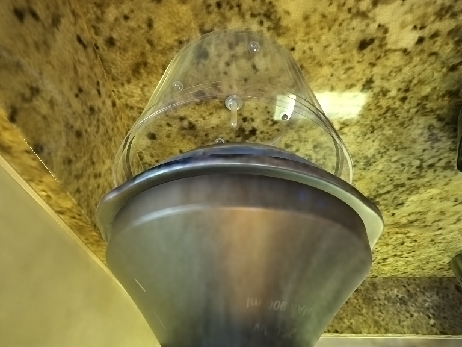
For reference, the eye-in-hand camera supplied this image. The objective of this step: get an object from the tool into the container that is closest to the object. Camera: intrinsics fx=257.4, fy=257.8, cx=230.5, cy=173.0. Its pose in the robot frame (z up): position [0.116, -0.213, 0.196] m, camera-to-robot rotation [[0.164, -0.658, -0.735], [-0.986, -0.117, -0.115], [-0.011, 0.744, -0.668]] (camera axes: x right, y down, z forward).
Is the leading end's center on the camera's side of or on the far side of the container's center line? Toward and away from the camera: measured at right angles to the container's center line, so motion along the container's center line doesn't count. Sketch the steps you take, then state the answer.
Leading end at [237, 206], container at [232, 197]
Gap along the axis ≈ 2.4 mm
Pushed straight in, it lands at [237, 203]
Its miss has a component of 6.1 px away from the camera
Scale that way ≈ 0.98 px/mm
Offset = 6.1 / 0.98 = 6.2 mm
Answer: Far side
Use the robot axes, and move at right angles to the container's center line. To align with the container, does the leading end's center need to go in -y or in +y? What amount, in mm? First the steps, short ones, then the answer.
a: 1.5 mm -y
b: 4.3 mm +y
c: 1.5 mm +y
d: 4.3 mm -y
Move right ≈ -3.2 mm, along [0.18, -0.98, 0.00]
Move away from the camera ≈ -6.2 mm, along [-0.98, -0.18, 0.00]
y: -3.2 × -0.98 + -6.2 × -0.18 = 4.3 mm
Answer: b
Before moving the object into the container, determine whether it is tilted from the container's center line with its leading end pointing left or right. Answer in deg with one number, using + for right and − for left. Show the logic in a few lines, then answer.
Leading end at [237, 206]
50 mm back along its center line: [236, 294]
If it were straight, that would be at [238, 294]
The difference has a component of 2.0 px left
At about 2.11 px/mm, that's 2.0 / 2.11 = 0.9 mm
Its rear end leans asin(0.9 / 50) = 1° that way, so its leading end points right
Answer: +1
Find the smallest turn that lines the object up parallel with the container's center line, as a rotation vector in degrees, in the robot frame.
[1, 0, 0]
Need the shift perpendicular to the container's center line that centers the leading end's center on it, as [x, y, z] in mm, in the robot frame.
[5.6, 4.3, 0.0]
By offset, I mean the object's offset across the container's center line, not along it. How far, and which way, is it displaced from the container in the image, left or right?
3.2 mm right
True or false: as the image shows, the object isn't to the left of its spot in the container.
True
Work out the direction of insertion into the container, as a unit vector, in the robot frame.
[0.00, 0.00, -1.00]
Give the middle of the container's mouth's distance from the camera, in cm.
15.3 cm
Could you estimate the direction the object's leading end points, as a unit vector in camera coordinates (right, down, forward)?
[0.03, -0.75, 0.66]
